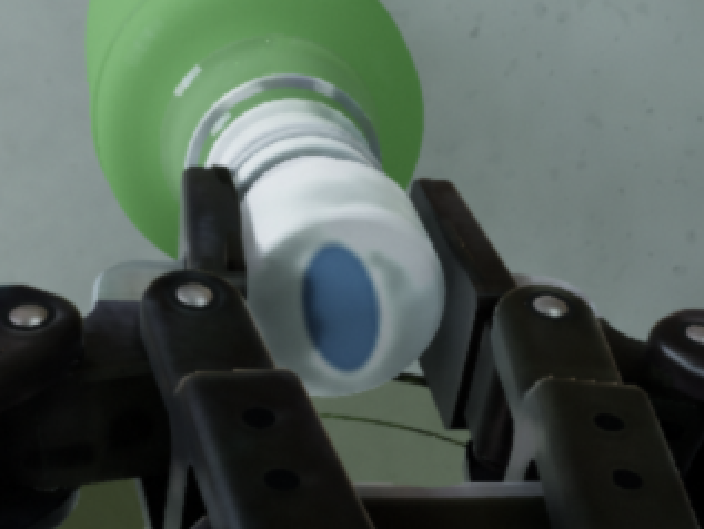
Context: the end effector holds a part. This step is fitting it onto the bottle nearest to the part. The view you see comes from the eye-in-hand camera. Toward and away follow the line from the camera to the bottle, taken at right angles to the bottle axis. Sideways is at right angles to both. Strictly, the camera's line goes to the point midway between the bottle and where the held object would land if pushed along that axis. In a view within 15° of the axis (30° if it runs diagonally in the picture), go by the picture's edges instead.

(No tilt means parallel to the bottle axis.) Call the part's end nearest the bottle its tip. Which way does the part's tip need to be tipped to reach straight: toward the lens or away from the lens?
Away from the lens, by 2°.
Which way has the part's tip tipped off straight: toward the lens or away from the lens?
Toward the lens, by 2°.
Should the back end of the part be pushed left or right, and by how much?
Right, 4°
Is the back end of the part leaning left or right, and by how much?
Left, 4°
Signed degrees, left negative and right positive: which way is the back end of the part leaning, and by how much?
-4°
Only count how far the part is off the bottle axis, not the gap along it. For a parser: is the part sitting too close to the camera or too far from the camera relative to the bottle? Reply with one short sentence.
It is too far from the camera.
